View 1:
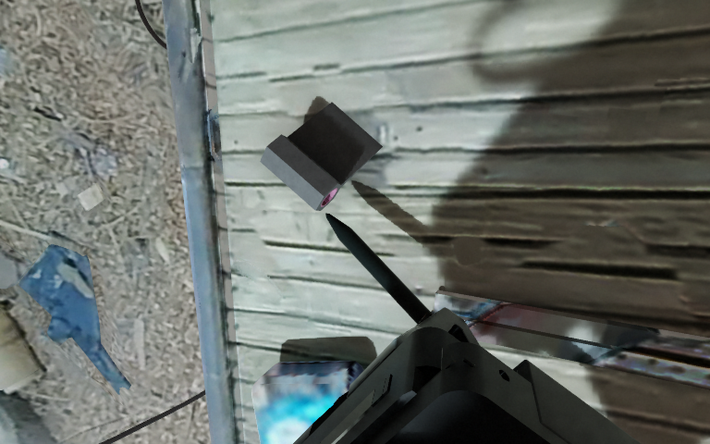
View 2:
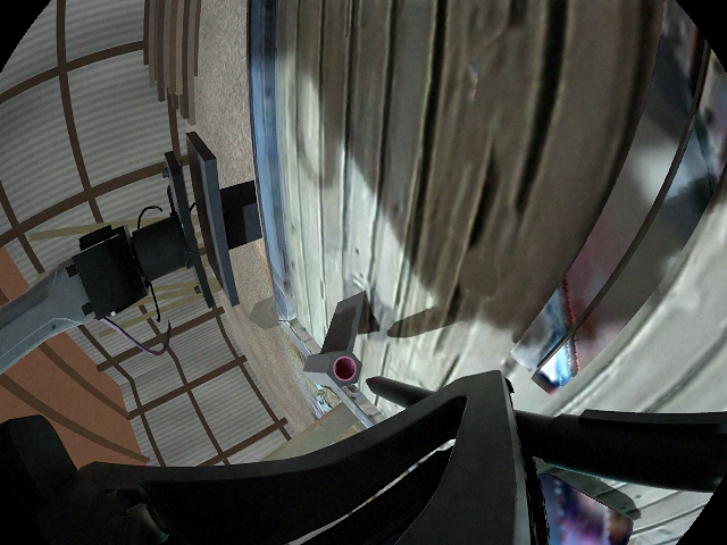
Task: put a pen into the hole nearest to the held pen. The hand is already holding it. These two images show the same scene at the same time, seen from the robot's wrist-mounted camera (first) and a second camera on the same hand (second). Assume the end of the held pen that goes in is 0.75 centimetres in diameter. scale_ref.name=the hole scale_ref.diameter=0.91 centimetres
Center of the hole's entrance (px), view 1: (329, 197)
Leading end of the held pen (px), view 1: (325, 212)
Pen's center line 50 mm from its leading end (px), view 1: (401, 294)
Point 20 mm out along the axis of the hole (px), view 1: (363, 227)
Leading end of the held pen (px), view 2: (366, 380)
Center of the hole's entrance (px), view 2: (344, 368)
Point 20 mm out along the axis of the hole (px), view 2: (368, 368)
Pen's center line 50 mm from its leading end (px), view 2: (428, 403)
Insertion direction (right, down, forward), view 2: [-0.48, 0.29, 0.83]
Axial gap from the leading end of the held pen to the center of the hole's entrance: 1.2 mm
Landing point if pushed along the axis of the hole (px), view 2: (365, 380)
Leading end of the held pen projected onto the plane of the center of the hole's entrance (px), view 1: (323, 210)

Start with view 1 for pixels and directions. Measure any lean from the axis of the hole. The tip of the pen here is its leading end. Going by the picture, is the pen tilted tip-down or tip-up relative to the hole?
tip-up

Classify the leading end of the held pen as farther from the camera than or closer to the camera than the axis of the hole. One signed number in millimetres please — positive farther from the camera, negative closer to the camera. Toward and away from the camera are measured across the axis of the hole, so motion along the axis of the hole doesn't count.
9.0

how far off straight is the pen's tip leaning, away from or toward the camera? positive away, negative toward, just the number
+10°

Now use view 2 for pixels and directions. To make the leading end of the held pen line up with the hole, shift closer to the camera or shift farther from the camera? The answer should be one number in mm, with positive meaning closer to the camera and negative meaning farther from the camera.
9.8

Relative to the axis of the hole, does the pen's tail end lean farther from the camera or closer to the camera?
Closer
